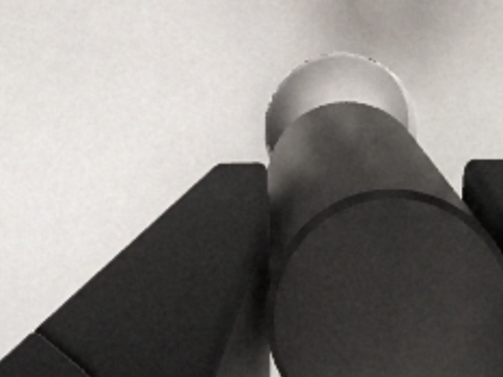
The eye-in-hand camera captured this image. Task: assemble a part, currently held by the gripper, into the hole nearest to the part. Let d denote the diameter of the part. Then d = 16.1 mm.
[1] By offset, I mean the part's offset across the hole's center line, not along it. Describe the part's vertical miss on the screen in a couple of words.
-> Too far down
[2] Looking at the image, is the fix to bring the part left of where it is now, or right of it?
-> The fix is to bring it right.
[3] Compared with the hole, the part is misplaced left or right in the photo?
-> Left
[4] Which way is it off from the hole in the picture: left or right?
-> Left
